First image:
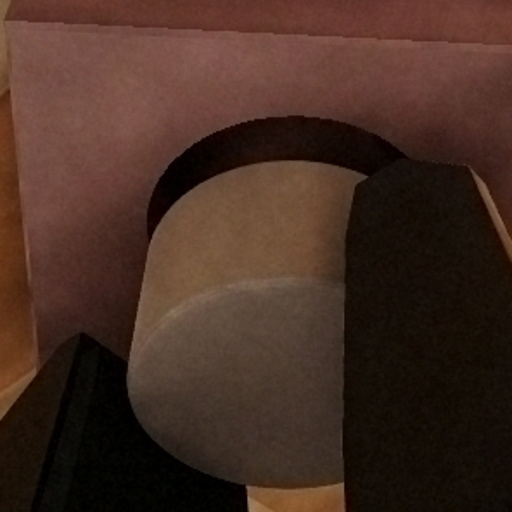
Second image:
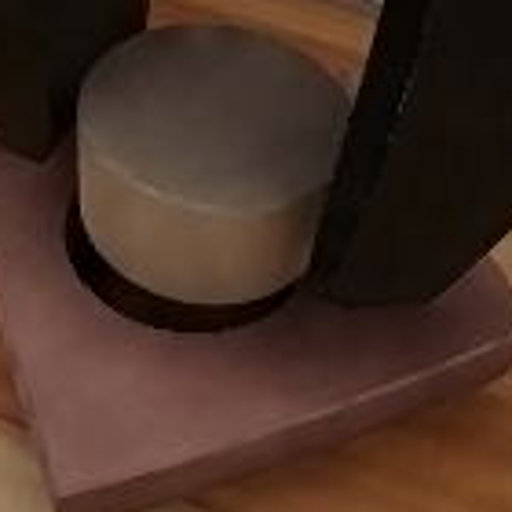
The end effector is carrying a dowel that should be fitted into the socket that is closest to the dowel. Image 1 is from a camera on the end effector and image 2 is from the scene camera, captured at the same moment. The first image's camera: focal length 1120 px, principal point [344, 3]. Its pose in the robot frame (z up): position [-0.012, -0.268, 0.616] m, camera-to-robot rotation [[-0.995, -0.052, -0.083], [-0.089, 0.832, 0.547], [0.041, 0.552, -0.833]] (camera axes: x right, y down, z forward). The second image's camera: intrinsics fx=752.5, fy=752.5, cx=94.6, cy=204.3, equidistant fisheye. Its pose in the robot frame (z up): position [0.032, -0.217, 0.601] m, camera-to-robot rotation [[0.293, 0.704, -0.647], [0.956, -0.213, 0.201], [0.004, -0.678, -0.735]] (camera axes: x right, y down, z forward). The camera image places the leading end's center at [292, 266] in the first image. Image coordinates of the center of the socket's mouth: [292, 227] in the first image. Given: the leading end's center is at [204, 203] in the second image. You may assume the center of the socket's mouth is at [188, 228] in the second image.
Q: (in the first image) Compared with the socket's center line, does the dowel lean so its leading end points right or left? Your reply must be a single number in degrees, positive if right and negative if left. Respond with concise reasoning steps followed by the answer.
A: Leading end at [292, 266]
10 mm back along its center line: [290, 351]
If it were straight, that would be at [292, 352]
The difference has a component of 2.5 px left
At about 11.57 px/mm, that's 2.5 / 11.57 = 0.2 mm
Its tail end leans asin(0.2 / 10) = 1° that way, so its leading end points right
Answer: 1

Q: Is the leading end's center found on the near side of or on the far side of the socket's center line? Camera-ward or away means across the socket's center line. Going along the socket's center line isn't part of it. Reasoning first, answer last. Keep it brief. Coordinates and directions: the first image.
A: The first image: leading end at [292, 266], socket at [292, 227]
The second image: leading end at [204, 203], socket at [188, 228]
Let g be the gap along the axis, d the offset away from the first image's camera, and s the offset to the right in the first image
s ≈ 0.0 mm
In the first image it looks 3.6 mm out along the axis: 0.71 g + 0.71 d = 3.6
In the second image it looks 1.3 mm across the axis (right is positive): 0.85 d - 0.53 s = 1.3
Solving: g = 3.5 mm, d = 1.5 mm
Answer: far side
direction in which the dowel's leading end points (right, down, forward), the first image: [-0.02, -0.54, 0.84]
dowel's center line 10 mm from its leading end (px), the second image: [215, 136]
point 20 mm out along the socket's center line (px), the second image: [208, 86]
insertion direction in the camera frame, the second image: [0.00, 0.68, 0.74]
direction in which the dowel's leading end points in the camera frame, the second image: [0.00, 0.66, 0.75]
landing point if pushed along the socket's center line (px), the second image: [201, 224]
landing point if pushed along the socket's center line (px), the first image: [292, 239]
